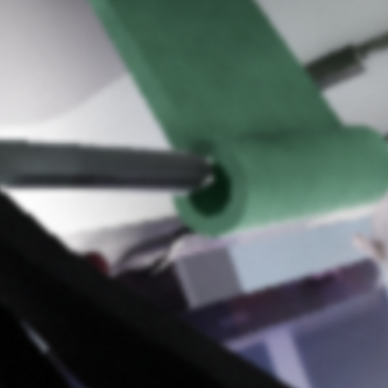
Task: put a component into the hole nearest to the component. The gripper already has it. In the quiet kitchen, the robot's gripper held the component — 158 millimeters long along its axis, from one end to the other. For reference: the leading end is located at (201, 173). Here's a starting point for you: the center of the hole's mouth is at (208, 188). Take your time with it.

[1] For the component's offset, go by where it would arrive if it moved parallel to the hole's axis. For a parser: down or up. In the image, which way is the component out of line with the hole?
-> up

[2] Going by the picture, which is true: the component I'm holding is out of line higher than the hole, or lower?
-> higher
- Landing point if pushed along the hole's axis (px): (208, 172)

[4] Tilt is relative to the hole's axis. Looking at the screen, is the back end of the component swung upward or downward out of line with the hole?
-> upward

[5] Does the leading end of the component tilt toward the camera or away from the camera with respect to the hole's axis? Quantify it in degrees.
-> Away, 2°
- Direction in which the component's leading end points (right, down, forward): [0.69, 0.02, 0.73]
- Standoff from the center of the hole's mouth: 2 mm
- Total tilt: 6°
